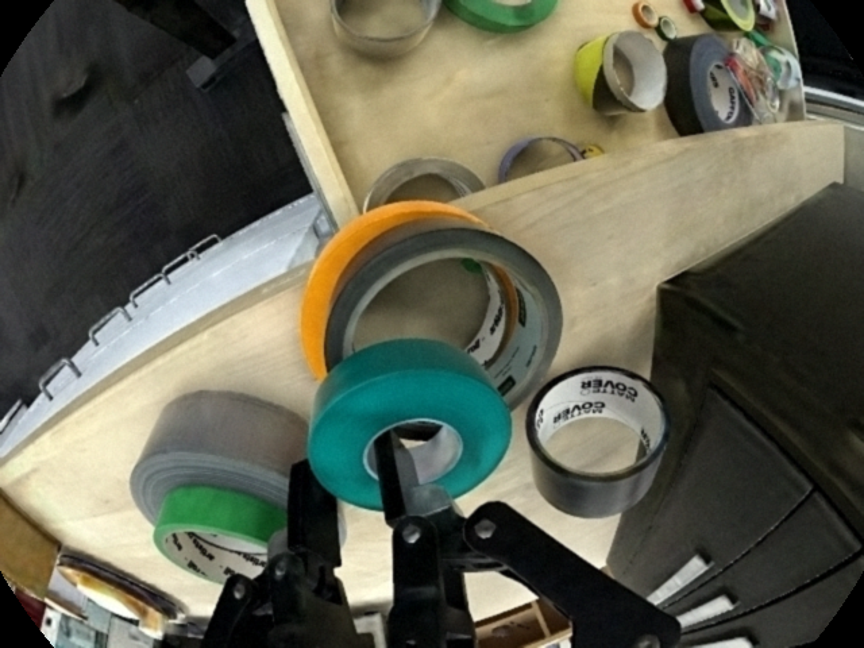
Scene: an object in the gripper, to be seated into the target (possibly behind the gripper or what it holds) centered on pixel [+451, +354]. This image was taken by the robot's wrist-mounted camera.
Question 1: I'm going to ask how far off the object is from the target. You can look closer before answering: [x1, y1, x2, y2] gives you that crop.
[200, 148, 700, 648]
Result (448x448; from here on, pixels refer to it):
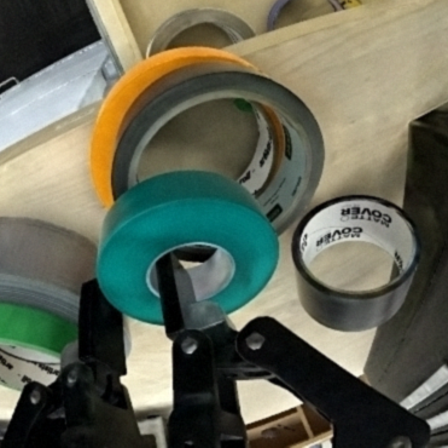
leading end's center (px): (183, 243)
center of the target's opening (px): (225, 184)
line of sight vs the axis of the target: 37 deg
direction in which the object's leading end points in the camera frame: [-0.21, -0.43, 0.88]
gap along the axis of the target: 7 mm
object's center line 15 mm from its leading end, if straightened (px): (189, 268)
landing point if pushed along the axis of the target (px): (181, 232)

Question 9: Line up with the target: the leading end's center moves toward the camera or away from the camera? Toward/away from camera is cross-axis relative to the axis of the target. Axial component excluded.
toward

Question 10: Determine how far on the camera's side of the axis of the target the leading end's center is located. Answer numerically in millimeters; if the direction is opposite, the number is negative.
-18

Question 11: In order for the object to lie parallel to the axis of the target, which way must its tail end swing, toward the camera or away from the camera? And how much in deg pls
away, 2 deg

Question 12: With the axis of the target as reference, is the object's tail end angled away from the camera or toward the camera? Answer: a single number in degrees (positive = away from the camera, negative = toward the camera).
-2

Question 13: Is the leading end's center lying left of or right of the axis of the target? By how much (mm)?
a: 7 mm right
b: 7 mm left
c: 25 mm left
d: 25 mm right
c

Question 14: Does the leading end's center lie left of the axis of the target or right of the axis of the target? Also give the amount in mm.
left, 25 mm
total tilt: 2 deg
